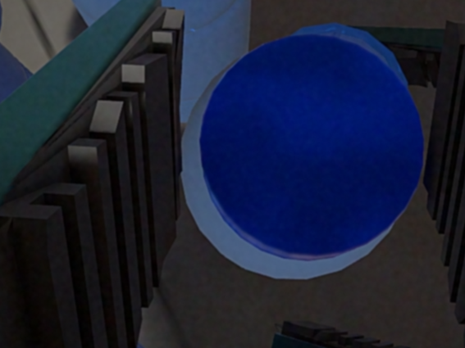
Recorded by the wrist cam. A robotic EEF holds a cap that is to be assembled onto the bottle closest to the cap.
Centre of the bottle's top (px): (334, 94)
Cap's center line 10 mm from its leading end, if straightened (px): (312, 142)
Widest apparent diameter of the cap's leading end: 204 px
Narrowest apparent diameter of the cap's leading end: 198 px
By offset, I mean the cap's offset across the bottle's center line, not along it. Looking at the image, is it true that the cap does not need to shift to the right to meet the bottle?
No
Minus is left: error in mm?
-5 mm
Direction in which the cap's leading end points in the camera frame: [-0.05, 0.29, 0.96]
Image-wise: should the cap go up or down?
Up
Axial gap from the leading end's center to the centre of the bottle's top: 6 mm
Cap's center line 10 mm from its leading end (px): (311, 142)
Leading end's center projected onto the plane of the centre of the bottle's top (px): (300, 161)
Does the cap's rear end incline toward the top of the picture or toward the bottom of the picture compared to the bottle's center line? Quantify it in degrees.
0°
